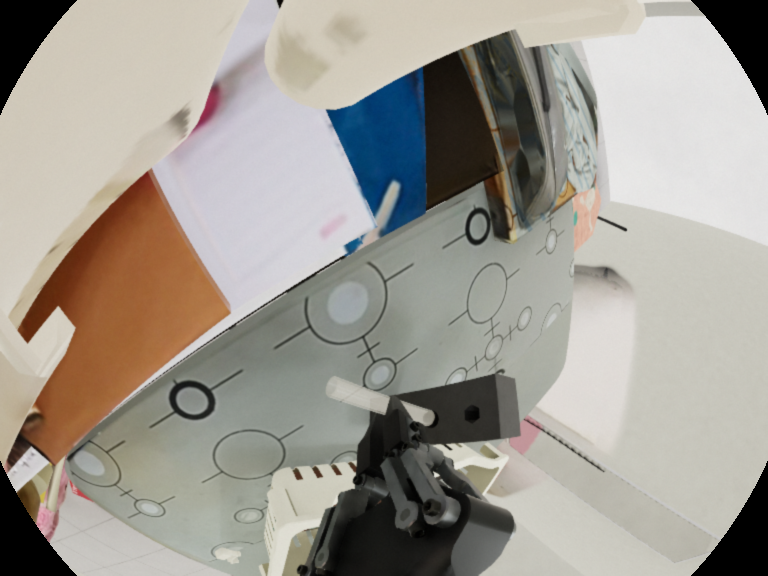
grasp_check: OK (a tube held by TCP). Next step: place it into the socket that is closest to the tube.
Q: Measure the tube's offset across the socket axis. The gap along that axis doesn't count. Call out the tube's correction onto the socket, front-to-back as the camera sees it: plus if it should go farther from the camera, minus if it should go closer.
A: -1.9 mm

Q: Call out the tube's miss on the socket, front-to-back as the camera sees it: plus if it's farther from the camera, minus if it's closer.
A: +1.9 mm

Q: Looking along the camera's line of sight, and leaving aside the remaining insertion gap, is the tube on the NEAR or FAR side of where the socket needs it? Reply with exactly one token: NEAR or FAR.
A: FAR

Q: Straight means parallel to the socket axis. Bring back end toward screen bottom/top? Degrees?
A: Toward screen bottom, 8°

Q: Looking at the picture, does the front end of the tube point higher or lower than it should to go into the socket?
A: lower

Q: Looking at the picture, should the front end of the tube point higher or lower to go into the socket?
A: higher
